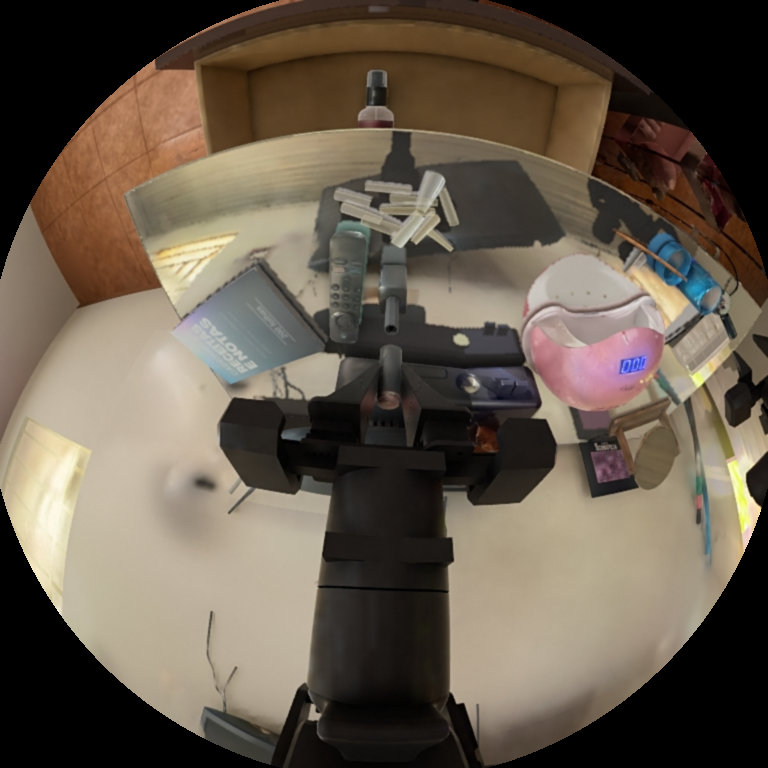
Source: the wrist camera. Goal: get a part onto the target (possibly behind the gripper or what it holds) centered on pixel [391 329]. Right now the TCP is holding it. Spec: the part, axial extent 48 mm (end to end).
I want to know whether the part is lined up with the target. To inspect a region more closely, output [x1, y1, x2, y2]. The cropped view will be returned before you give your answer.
[350, 290, 460, 400]
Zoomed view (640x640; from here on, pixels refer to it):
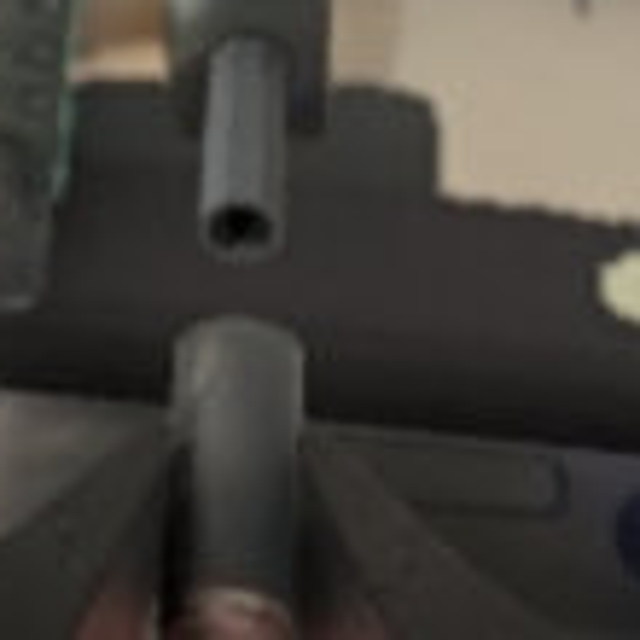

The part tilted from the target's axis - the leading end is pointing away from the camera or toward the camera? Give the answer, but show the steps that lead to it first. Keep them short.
If it were straight, the part would be seen about 47° from end-on
It's seen about 54° from end-on
Its back end leans 54 - 47 = 7° away from the camera, so its leading end points toward the camera
Answer: Toward

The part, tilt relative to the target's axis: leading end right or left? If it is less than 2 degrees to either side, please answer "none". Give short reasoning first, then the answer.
Leading end at (239, 354)
30 mm back along its center line: (228, 547)
If it were straight, that would be at (231, 531)
The difference has a component of 2.4 px left
At about 7.99 px/mm, that's 2.4 / 7.99 = 0.3 mm
Its back end leans asin(0.3 / 30) = 1° that way, so its leading end points right
Answer: none

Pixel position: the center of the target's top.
(241, 230)

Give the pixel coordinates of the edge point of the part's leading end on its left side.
(176, 351)

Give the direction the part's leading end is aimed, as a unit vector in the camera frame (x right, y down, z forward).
[0.06, -0.87, 0.49]

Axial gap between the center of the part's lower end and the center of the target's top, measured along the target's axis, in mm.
23.1 mm

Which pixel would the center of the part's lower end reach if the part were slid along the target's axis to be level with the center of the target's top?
(244, 239)
